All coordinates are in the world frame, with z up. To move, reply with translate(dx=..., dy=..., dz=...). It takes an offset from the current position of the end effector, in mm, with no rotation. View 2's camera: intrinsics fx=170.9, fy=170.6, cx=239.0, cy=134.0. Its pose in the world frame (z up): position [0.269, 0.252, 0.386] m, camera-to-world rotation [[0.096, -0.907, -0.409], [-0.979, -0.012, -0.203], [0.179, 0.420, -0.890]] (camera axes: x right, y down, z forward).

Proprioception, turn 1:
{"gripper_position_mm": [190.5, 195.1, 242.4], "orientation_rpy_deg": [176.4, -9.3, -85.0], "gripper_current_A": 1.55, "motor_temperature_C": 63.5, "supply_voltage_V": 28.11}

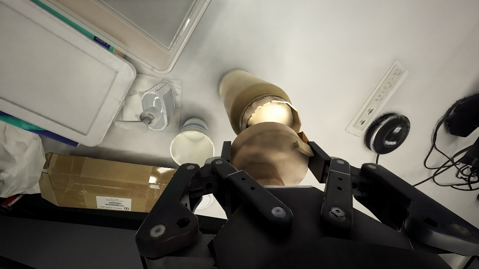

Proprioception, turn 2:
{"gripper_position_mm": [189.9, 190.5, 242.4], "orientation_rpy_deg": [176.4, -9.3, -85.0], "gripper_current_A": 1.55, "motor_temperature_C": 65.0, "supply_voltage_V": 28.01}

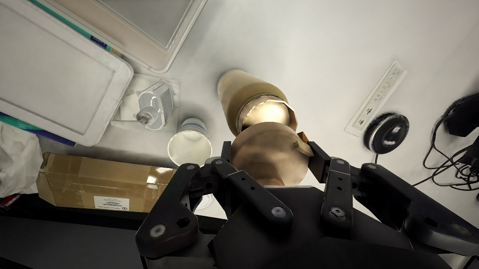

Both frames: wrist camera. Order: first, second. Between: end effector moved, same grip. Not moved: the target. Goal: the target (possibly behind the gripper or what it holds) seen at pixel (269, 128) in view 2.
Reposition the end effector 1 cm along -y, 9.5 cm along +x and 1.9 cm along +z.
translate(dx=95.0, dy=-10.0, dz=19.0)
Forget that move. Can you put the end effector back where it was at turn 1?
translate(dx=0.6, dy=4.6, dz=0.0)
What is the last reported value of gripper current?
1.55 A
